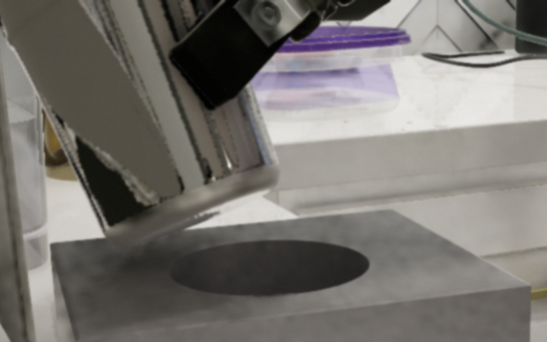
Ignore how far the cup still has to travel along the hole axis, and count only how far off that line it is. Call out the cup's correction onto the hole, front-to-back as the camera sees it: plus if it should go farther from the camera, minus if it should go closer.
-14.6 mm
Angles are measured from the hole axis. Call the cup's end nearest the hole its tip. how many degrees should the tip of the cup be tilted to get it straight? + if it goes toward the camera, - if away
-16.4°
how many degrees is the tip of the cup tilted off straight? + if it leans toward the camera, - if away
+16.4°
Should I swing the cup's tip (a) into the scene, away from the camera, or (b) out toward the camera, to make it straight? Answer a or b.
a
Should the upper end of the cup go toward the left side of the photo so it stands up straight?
No
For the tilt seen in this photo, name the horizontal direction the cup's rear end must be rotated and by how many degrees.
Right, 19.2°
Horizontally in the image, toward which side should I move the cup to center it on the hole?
The right.
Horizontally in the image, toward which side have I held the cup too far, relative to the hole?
The left.
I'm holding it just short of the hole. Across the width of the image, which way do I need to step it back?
To the right.
